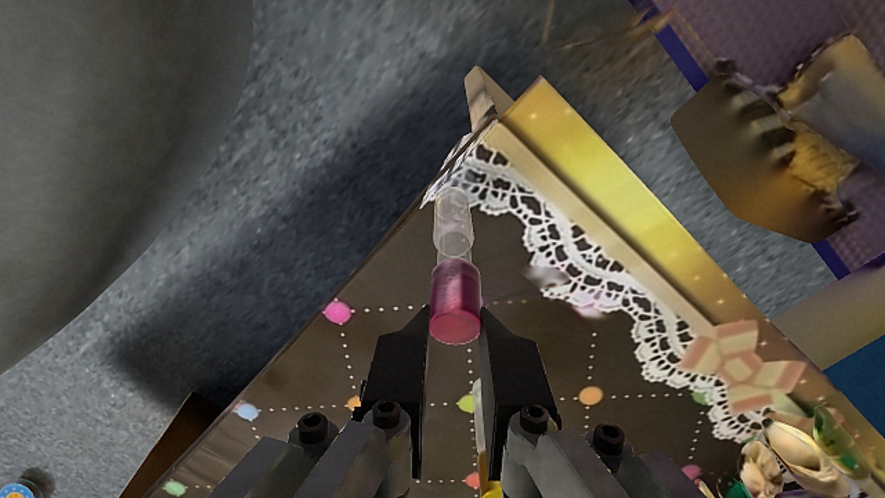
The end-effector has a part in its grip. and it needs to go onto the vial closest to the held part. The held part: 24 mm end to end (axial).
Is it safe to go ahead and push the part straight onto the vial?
Not yet. Swing the part's tail end 2 degrees right and 15 degrees towards the camera, pivoting on its leading end. Then slide it straight on.
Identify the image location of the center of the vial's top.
(454, 271)
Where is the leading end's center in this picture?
(455, 276)
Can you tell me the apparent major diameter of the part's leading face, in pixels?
48 px
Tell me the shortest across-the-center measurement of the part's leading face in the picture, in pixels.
35 px
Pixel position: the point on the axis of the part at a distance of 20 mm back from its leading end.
(454, 321)
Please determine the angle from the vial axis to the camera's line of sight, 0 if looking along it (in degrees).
29 degrees
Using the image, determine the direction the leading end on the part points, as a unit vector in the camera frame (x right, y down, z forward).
[0.04, -0.66, 0.75]
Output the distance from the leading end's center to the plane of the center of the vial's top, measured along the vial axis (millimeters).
3 mm
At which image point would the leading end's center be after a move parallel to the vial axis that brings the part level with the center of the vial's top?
(455, 272)
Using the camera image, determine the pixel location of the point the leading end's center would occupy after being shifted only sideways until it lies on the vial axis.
(454, 276)
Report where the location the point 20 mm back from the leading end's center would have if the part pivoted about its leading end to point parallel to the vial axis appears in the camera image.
(456, 308)
